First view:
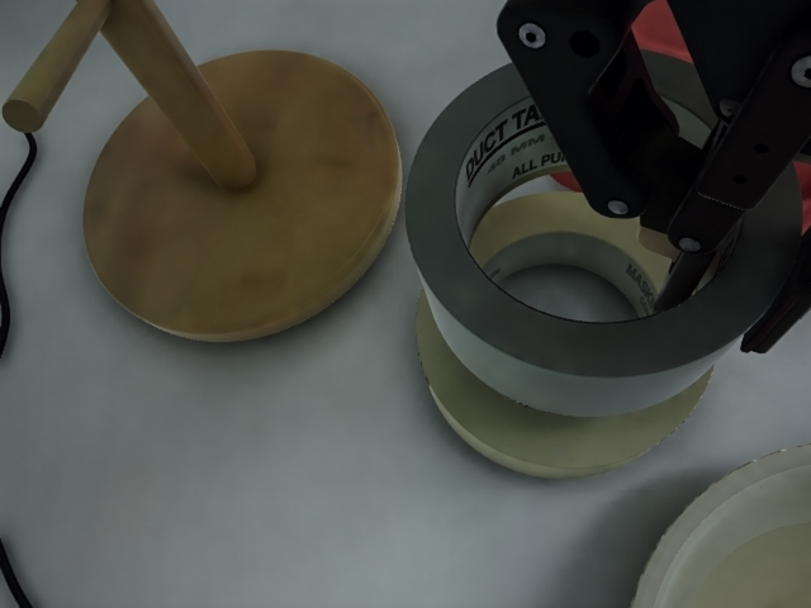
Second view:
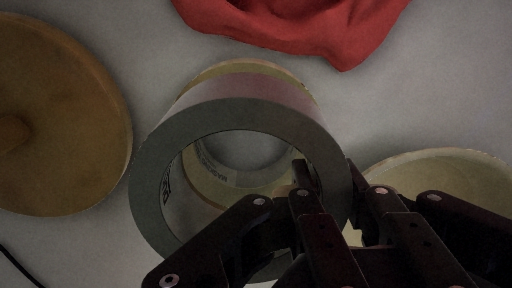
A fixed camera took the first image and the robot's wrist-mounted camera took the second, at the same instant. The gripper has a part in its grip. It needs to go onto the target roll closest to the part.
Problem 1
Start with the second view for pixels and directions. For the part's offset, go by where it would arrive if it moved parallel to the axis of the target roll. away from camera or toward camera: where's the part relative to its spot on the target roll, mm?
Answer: toward camera, 6.7 mm

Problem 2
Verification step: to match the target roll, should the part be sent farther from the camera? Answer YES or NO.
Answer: YES
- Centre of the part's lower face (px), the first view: (578, 266)
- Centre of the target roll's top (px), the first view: (560, 317)
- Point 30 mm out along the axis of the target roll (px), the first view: (566, 286)
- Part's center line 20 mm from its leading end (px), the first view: (585, 238)
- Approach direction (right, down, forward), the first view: [0.16, 0.37, 0.91]
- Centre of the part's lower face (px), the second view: (245, 158)
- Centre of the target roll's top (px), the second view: (245, 143)
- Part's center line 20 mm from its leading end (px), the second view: (244, 175)
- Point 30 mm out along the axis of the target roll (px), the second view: (243, 163)
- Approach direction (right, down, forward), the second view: [0.01, -0.42, 0.91]
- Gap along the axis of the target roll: 0.0349 m
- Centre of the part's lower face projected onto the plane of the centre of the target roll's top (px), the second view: (247, 135)
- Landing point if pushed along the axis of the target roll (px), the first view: (570, 304)

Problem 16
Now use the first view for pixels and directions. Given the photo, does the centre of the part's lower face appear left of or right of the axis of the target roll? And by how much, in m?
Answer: 0.0026 m right
